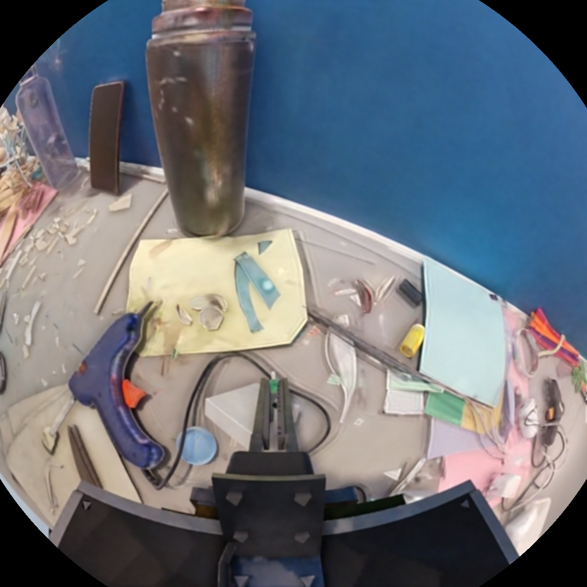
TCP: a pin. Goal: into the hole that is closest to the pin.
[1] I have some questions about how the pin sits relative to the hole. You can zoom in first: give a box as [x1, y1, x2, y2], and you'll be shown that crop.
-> [230, 340, 330, 440]
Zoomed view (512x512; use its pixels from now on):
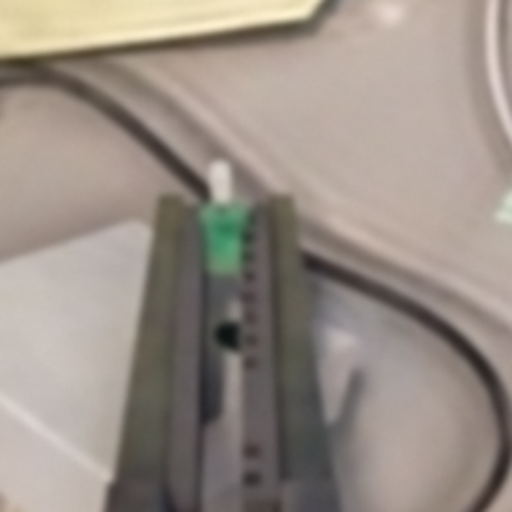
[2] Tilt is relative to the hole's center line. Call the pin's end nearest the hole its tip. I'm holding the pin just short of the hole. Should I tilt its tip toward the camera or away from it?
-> Toward the camera.
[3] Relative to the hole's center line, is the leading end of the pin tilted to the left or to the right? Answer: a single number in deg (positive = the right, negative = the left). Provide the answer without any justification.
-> 11
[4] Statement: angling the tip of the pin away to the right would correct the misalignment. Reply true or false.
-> false
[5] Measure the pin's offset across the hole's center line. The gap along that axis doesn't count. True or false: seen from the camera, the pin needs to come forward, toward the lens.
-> True
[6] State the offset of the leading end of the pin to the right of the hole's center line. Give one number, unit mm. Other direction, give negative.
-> -5.2
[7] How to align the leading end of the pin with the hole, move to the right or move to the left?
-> right
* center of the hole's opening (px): x=249, y=338
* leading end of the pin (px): x=227, y=261
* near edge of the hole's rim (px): x=247, y=354
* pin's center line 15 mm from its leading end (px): x=220, y=175
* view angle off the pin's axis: 51°
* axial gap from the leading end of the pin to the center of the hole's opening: 10.9 mm
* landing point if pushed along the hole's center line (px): x=215, y=326
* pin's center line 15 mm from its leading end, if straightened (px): x=245, y=166
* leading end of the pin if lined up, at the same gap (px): x=263, y=274
